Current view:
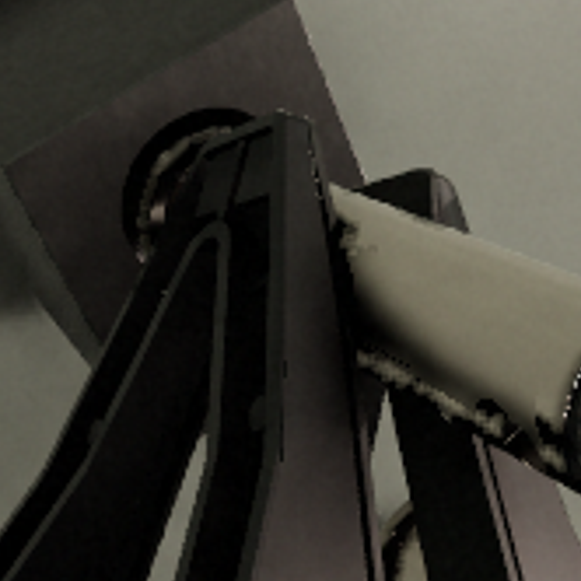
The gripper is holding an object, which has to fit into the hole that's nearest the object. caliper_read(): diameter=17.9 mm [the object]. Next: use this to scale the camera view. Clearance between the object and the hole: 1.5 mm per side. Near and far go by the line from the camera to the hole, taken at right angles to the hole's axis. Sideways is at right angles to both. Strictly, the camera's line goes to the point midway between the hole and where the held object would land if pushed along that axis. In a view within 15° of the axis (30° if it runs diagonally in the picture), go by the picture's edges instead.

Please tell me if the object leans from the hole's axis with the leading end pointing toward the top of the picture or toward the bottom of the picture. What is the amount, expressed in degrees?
7.2° down

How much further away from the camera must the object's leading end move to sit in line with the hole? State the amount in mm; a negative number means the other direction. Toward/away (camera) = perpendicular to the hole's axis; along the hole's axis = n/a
4

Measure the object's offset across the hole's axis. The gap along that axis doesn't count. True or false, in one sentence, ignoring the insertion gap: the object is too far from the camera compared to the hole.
False, it is not too far from the camera.

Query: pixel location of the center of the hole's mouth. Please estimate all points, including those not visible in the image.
(207, 196)

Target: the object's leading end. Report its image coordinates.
(210, 209)

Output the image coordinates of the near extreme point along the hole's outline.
(144, 144)

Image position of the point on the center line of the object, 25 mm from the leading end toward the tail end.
(336, 268)

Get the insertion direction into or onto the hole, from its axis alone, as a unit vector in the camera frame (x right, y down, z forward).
[-0.42, -0.33, 0.85]

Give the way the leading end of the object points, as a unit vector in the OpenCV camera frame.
[-0.46, -0.20, 0.86]

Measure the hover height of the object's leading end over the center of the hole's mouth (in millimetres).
8

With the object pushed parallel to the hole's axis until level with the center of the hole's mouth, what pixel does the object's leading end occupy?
(180, 185)

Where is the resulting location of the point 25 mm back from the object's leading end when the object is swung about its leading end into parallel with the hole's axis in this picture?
(323, 302)
